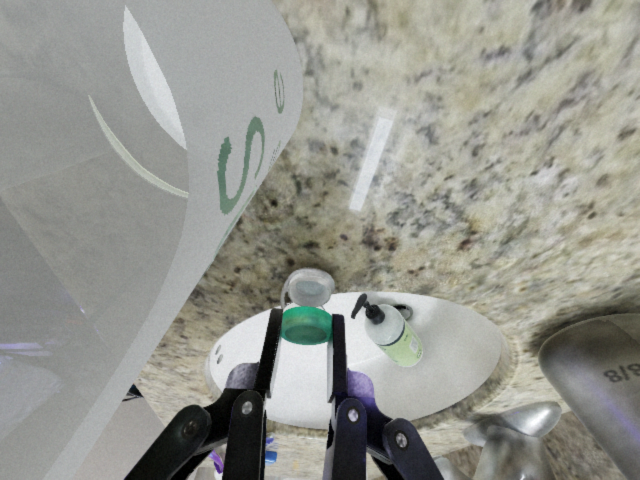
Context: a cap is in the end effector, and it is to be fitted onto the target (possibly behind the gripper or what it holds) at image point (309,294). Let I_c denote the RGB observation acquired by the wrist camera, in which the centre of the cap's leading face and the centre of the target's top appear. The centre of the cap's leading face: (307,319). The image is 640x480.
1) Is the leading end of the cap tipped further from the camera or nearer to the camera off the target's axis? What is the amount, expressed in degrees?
7 degrees nearer
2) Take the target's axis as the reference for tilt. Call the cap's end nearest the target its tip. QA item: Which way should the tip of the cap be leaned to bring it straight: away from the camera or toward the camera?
The tip should be leaned 7° away from the camera.
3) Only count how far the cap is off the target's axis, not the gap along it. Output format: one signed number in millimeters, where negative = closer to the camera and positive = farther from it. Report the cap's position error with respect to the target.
7
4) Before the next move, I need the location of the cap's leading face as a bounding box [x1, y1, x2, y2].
[281, 305, 333, 331]
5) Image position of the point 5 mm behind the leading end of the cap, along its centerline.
(306,327)
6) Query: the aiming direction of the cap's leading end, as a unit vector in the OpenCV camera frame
[0.03, -0.68, 0.73]
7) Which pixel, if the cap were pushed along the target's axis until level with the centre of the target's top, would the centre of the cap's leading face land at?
(308,302)
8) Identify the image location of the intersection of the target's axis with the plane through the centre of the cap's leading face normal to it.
(307,312)
